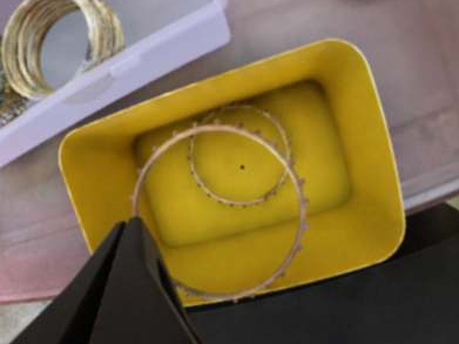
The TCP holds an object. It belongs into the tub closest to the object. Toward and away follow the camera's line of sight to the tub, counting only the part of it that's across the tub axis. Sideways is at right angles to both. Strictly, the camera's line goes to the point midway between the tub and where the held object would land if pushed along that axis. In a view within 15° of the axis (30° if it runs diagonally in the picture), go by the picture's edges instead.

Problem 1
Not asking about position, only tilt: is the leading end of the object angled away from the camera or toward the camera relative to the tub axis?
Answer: Away
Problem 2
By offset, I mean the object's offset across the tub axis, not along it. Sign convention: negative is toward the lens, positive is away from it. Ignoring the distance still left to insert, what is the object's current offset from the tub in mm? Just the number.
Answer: 2
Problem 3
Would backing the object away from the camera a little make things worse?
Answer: Yes
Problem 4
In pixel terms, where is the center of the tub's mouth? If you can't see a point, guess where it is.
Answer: x=225, y=195
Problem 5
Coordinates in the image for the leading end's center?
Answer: x=216, y=214
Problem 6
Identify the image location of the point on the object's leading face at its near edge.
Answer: x=261, y=130
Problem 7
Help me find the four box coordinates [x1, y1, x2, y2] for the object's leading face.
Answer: [131, 120, 309, 300]
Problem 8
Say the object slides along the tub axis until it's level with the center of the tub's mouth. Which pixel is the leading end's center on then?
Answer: x=224, y=199
